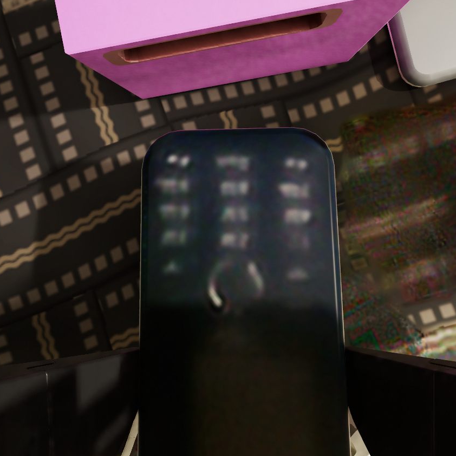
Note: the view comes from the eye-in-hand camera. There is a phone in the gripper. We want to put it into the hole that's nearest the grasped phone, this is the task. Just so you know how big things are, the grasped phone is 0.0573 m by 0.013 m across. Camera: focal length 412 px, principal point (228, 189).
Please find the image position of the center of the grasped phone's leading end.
(236, 131)
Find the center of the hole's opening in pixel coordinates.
(221, 39)
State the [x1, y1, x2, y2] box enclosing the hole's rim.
[114, 10, 329, 63]
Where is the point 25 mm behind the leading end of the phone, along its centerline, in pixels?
(238, 212)
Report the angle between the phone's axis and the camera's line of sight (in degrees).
73
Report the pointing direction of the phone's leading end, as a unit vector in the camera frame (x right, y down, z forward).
[-0.02, -0.99, 0.15]
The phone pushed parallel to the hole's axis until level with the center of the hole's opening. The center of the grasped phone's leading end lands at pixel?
(222, 48)
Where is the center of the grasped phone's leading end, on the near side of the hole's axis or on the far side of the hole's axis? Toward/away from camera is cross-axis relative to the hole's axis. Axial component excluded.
far side
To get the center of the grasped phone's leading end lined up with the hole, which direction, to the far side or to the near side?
near side
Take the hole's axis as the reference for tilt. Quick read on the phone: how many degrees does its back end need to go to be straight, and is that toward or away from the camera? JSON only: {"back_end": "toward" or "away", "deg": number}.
{"back_end": "away", "deg": 13}
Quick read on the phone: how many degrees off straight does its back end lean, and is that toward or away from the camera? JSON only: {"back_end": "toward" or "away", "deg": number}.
{"back_end": "toward", "deg": 13}
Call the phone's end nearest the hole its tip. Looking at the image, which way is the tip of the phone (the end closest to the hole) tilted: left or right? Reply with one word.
right
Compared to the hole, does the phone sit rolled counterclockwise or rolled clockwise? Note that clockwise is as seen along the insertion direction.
clockwise
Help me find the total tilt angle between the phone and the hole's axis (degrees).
15
